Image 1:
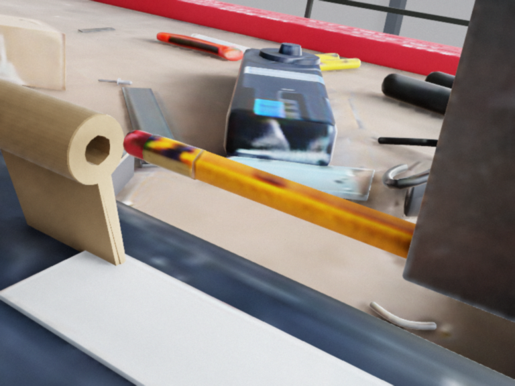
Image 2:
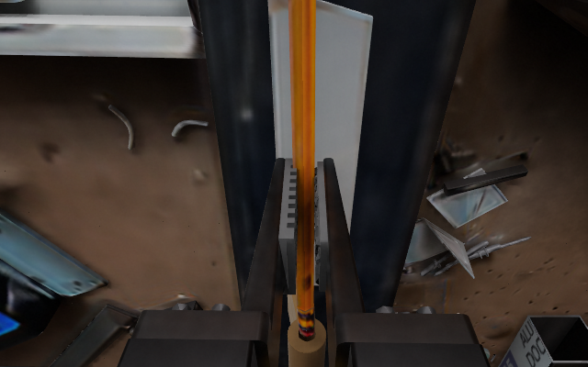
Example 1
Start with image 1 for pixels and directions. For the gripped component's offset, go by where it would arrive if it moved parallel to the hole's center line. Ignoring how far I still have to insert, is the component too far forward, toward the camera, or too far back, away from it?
It's too far forward.
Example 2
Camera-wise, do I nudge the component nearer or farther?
farther
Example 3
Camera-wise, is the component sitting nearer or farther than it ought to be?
nearer
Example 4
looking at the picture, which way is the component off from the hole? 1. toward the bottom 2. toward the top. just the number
2
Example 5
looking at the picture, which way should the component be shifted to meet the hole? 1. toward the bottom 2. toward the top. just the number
1
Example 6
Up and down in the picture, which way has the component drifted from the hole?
Up
